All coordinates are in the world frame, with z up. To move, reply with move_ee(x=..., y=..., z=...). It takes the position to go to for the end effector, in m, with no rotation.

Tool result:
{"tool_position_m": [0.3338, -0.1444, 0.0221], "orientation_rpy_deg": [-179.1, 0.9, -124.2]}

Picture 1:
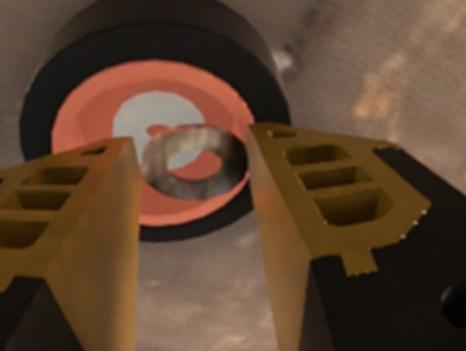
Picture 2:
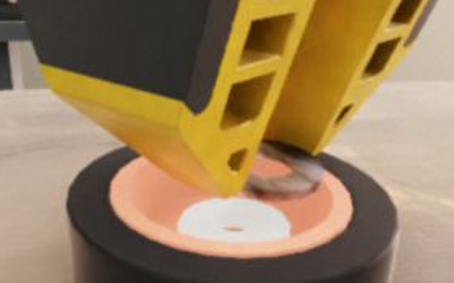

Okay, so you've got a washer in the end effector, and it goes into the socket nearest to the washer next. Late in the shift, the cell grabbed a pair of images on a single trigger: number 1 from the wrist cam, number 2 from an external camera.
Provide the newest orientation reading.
[-179.1, 0.9, -124.2]

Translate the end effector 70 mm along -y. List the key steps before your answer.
Now at [0.3338, -0.1444, 0.0221]
Move by [0.0000, -0.0700, 0.0000]
x: 0.3338 + 0.0000 = 0.3338
y: -0.1444 - 0.0700 = -0.2144
z: 0.0221 + 0.0000 = 0.0221
Answer: move_ee(x=0.3338, y=-0.2144, z=0.0221)
